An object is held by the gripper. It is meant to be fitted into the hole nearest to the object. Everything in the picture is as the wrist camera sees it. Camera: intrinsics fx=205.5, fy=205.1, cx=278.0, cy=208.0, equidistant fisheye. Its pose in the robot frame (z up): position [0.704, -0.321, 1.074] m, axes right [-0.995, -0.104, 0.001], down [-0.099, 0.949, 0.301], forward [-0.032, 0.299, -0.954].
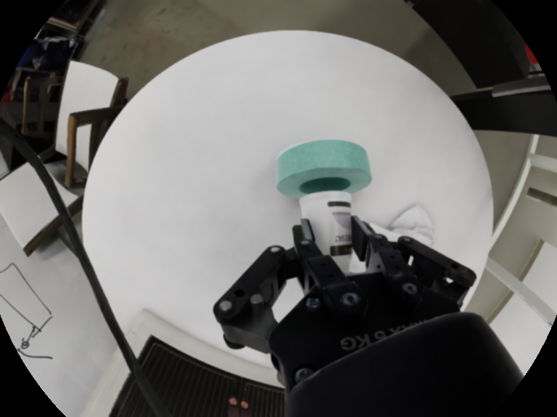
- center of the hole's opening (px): (324, 186)
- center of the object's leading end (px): (325, 197)
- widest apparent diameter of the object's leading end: 52 px
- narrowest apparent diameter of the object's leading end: 11 px
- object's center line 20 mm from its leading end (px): (326, 220)
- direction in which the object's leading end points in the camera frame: [-0.04, -0.98, 0.18]
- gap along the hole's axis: 8 mm
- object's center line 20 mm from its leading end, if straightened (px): (327, 220)
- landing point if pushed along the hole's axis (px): (324, 187)

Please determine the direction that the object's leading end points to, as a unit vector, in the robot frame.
[0.13, -0.88, -0.46]

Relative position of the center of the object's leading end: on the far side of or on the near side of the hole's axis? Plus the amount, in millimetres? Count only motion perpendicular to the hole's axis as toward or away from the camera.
Can't tell exactly from this view: somewhere between 1 mm to the far side and 13 mm to the far side. A closer look or another angle would help.

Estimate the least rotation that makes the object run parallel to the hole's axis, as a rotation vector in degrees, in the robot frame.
[2, 0, 0]

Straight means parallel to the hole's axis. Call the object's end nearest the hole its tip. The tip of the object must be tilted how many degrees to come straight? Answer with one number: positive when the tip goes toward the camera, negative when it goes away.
-2°

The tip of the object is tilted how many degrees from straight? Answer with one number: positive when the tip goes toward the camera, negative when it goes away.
+2°

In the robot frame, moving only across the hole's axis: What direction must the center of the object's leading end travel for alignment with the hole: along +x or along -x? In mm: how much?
0 mm

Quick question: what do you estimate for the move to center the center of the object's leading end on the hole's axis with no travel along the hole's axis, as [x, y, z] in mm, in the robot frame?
[0.0, -1.3, 2.2]
